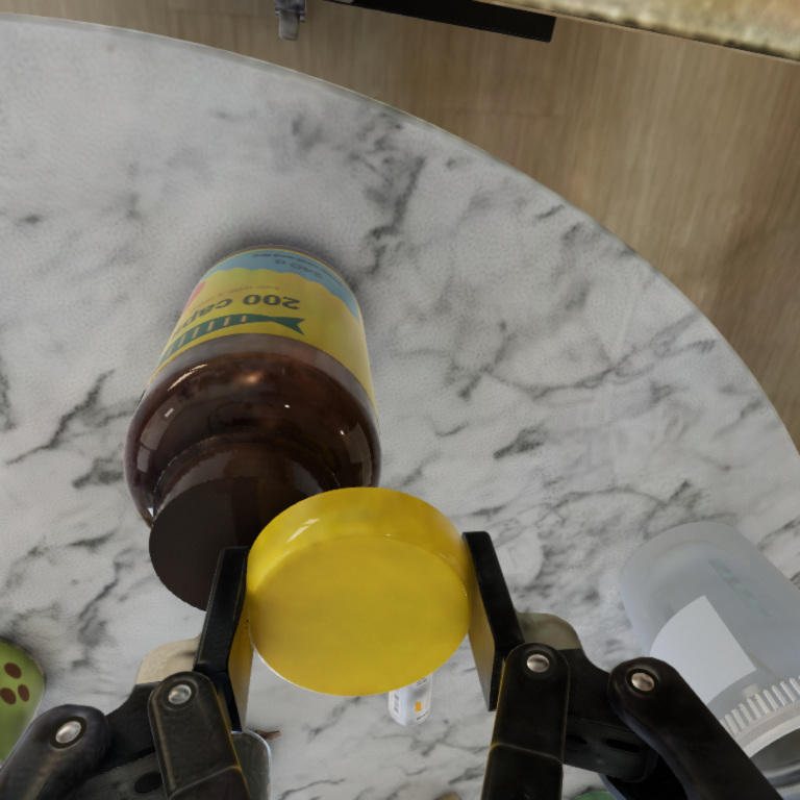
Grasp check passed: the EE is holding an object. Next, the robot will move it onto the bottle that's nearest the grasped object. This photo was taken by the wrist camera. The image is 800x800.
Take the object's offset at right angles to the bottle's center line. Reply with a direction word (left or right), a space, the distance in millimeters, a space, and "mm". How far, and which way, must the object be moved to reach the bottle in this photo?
left 29.3 mm

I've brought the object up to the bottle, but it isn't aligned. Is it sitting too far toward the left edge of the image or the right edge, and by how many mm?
The right edge, 29.3 mm
